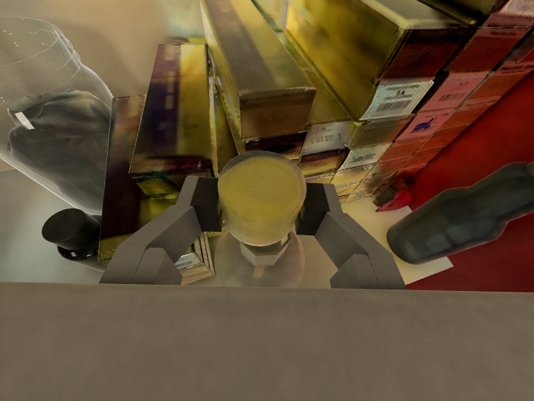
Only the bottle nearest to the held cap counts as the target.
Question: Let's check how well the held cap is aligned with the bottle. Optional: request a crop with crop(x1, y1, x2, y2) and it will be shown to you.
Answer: crop(180, 170, 300, 290)
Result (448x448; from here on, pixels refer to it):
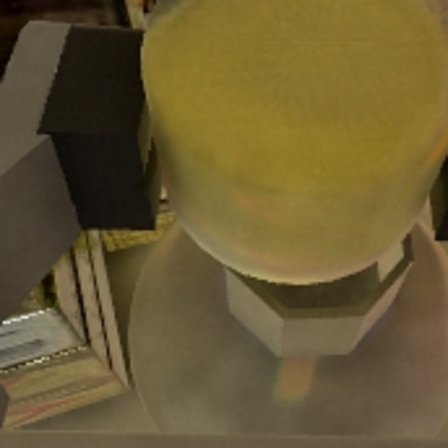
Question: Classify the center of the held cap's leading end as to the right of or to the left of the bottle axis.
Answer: Left
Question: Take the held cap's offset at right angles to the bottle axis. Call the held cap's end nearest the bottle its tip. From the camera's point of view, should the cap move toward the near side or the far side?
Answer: Toward the near side.
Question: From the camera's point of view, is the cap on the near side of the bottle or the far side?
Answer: The far side.
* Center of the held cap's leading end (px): (297, 160)
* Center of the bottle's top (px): (318, 227)
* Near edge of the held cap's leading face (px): (277, 286)
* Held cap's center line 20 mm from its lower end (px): (307, 69)
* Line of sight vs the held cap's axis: 29 deg
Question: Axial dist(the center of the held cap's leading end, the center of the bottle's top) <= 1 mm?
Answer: No
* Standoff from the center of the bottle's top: 0.0146 m
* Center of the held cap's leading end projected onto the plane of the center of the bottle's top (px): (292, 207)
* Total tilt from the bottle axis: 1 deg
